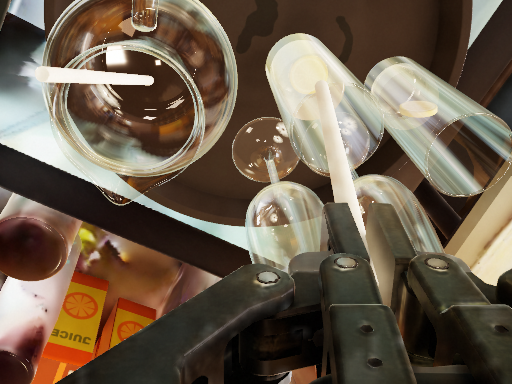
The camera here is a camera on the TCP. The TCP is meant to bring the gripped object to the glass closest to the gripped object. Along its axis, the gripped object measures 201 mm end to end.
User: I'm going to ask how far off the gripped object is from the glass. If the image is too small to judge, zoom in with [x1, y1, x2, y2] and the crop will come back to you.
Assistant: [170, 0, 470, 300]
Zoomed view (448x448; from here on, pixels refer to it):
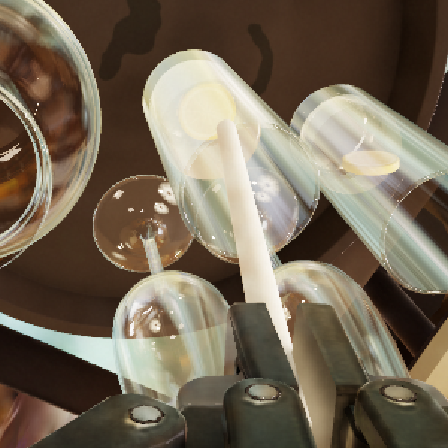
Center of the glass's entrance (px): [249, 193]
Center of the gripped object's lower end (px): [225, 129]
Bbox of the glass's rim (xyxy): [184, 127, 315, 253]
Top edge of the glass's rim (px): [254, 127]
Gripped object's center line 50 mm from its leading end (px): [234, 169]
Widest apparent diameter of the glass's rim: 137 px
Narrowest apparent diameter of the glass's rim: 121 px
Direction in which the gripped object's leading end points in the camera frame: [0.05, -0.44, 0.90]
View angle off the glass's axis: 24.2°
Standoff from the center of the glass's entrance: 2.9 mm
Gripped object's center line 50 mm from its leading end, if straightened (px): [255, 168]
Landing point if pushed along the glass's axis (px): [224, 127]
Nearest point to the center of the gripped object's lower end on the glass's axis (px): [251, 195]
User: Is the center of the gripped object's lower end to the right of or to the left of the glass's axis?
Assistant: Left
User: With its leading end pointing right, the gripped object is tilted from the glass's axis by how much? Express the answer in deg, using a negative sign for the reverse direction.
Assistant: +8.3
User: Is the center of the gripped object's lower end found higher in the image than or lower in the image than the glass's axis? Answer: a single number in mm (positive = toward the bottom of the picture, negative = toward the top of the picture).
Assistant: -28.3
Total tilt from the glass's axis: 8.3°
